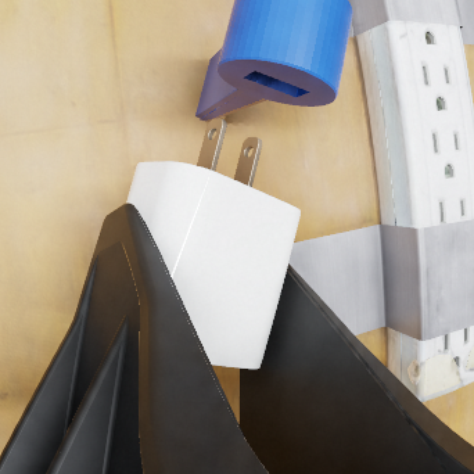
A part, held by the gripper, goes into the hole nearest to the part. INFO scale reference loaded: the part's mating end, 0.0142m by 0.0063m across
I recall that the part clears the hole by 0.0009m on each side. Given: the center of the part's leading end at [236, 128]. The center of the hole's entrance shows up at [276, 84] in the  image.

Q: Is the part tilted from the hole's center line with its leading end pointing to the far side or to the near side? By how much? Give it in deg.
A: far side, 4°
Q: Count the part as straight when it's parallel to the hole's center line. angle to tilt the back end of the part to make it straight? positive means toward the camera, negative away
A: -4°
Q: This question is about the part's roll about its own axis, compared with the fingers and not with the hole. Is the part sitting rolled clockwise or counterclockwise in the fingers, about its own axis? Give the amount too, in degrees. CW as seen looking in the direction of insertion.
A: clockwise, 6°
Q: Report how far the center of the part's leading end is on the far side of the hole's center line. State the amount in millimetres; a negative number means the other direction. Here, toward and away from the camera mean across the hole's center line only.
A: 0
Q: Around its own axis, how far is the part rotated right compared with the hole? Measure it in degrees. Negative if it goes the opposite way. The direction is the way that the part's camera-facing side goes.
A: 21
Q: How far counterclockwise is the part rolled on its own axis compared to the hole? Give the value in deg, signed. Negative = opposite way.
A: -21
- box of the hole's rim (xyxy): [243, 70, 310, 97]
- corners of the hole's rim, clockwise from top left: [243, 77], [254, 70], [310, 92], [295, 97]
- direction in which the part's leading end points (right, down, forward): [0.26, -0.97, 0.02]
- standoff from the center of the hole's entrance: 14 mm
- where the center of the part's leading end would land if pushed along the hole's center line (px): [249, 78]
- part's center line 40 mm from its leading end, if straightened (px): [198, 280]
